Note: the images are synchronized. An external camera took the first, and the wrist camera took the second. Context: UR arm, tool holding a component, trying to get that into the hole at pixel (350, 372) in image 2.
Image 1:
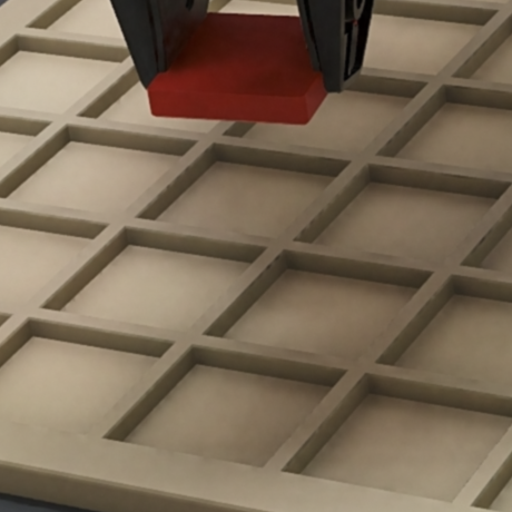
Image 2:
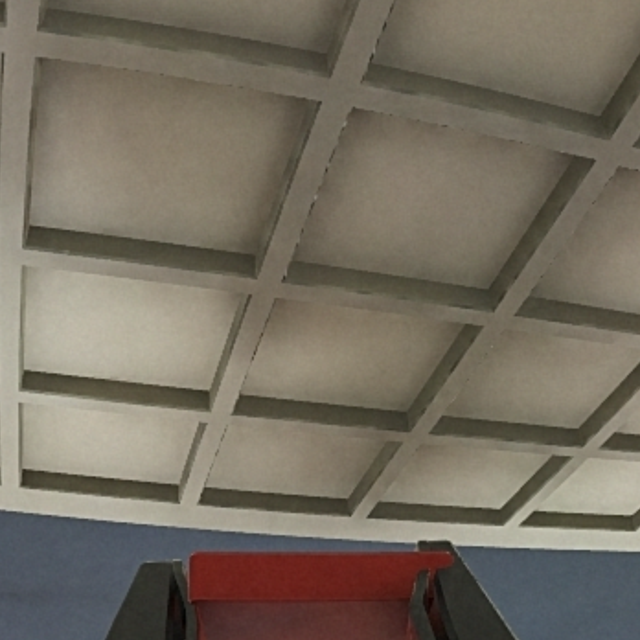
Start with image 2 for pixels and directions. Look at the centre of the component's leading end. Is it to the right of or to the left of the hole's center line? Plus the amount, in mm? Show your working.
Leading end at (307, 594), hole at (350, 372)
Gap along the axis ≈ 33.7 mm
Pushed straight in, it lands at (295, 334)
Its miss has a component of 52.6 px to the left
Scale that way ≈ 7.84 px/mm
Offset = 52.6 / 7.84 = 6.7 mm
Answer: Left, 6.7 mm
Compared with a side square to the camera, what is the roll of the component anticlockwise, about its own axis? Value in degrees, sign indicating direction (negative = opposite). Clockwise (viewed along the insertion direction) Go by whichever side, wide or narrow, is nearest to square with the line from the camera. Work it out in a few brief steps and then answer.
Across its leading end, its midline runs from (187, 593) to (424, 592)
Square to the camera, that would run from (188, 598) to (426, 586)
So it's rolled about 8° clockwise
Answer: -8
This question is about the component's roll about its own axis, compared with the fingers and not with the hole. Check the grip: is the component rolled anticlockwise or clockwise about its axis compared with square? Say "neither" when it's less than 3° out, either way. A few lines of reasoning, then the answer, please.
Across its leading end, its midline runs from (187, 593) to (424, 592)
Square in the fingers, that would run from (188, 597) to (426, 587)
So it's rolled about 7° clockwise
Answer: Clockwise
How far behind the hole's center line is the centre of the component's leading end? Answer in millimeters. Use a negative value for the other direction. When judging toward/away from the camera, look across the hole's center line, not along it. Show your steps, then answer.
Image 2: leading end at (307, 594), hole at (350, 372)
Image 1: leading end at (257, 81), hole at (319, 303)
Let g be the gap along the axis, d the offset away from image 2's camera, and s the offset to the right in image 2
s ≈ -6.7 mm
In image 2 it looks 22.9 mm out along the axis: 0.83 g + 0.55 d + 0.02 s = 22.9
In image 1 it looks 34.4 mm out along the axis: 0.86 g - 0.49 d - 0.12 s = 34.4
Solving: g = 33.8 mm, d = -9.2 mm
Answer: -9.2
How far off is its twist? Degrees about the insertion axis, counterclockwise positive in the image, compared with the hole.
+8
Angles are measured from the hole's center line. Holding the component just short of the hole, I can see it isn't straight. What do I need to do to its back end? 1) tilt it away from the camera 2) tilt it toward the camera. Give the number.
2
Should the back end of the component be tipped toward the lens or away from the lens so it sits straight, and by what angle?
Toward the lens, 2°
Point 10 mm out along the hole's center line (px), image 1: (310, 246)
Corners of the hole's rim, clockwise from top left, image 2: (276, 298), (482, 326), (409, 431), (231, 413)
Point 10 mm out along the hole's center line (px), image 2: (356, 438)
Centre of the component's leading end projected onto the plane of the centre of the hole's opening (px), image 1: (287, 273)
